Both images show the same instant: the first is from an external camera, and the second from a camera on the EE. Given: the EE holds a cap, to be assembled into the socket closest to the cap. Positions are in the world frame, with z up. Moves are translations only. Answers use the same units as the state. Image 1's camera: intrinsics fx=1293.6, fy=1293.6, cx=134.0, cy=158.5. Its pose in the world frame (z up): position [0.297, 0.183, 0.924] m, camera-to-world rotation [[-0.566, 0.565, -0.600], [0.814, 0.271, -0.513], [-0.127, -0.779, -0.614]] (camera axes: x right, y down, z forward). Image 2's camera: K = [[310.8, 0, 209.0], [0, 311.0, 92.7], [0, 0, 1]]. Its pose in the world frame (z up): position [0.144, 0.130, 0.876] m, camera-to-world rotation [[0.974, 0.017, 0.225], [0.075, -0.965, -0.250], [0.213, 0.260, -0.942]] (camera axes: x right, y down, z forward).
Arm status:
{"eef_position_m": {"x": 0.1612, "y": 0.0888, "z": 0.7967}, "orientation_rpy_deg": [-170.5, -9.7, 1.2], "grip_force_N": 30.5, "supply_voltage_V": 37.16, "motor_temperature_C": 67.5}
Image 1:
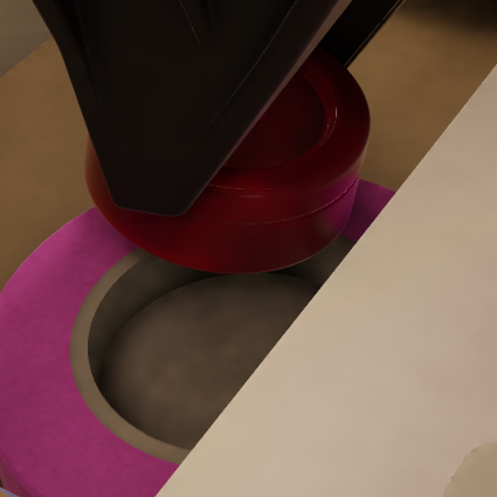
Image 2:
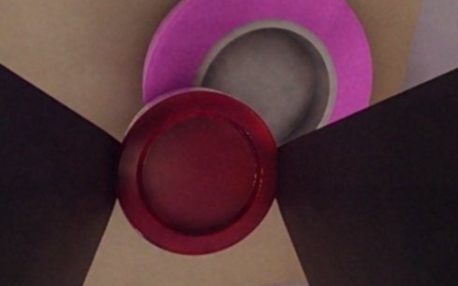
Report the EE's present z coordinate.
0.7967
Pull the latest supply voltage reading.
37.16 V
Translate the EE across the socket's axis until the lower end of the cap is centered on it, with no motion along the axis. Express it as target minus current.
{"x": 0.0244, "y": 0.0184, "z": 0.0000}
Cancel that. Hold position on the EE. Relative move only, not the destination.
{"x": 0.0000, "y": 0.0000, "z": 0.0000}
